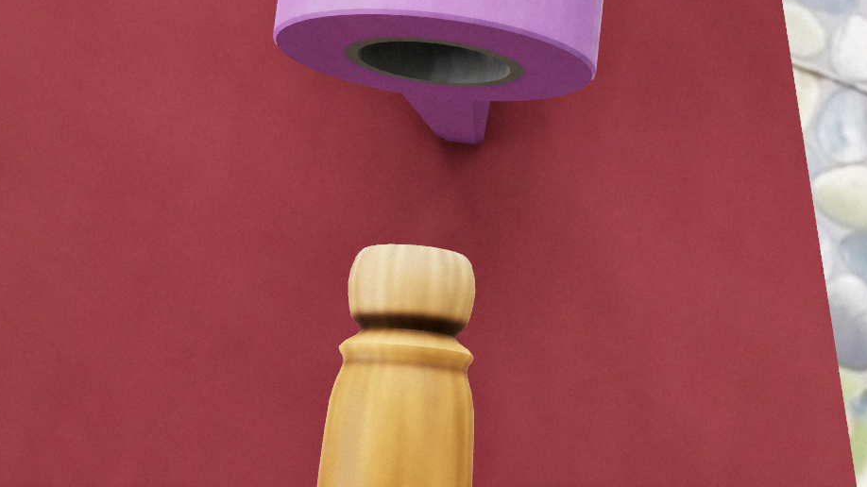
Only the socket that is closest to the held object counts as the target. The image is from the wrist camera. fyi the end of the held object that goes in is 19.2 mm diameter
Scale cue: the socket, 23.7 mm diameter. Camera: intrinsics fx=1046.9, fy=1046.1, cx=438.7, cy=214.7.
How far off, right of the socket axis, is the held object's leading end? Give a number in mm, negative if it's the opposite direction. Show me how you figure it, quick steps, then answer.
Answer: Leading end at (415, 252), socket at (433, 63)
Gap along the axis ≈ 29.9 mm
Pushed straight in, it lands at (438, 53)
Its miss has a component of 3.2 px right
Scale that way ≈ 6.59 px/mm
Offset = 3.2 / 6.59 = 0.5 mm
=> 0.5
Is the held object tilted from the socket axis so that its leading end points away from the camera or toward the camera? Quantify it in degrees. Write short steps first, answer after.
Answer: Leading end at (415, 252)
30 mm back along its center line: (396, 463)
If it were straight, that would be at (390, 460)
The difference has a component of 3.7 px toward the camera
At about 0.96 px/mm, that's 3.7 / 0.96 = 3.9 mm
Its rear end leans asin(3.9 / 30) = 7° that way, so its leading end points away from the camera
=> away, 7 degrees
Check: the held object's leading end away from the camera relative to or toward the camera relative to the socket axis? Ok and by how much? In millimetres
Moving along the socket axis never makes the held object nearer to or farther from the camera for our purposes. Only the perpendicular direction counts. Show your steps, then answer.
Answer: Leading end at (415, 252), socket at (433, 63)
Gap along the axis ≈ 29.9 mm
Pushed straight in, it lands at (438, 53)
Its miss has a component of 10.1 px toward the camera
Scale that way ≈ 1.65 px/mm
Offset = 10.1 / 1.65 = 6.1 mm
=> toward, 6.1 mm
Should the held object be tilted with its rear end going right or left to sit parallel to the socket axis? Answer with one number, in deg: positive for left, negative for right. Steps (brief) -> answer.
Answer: Leading end at (415, 252)
30 mm back along its center line: (396, 463)
If it were straight, that would be at (390, 460)
The difference has a component of 5.5 px right
At about 7.08 px/mm, that's 5.5 / 7.08 = 0.8 mm
Its rear end leans asin(0.8 / 30) = 2° that way, so its leading end points left
=> 2
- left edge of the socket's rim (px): (357, 54)
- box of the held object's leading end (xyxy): [356, 240, 473, 264]
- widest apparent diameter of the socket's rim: 154 px
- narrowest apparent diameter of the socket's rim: 38 px
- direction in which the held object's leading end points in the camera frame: [0.08, -0.97, 0.23]
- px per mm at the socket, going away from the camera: 1.6
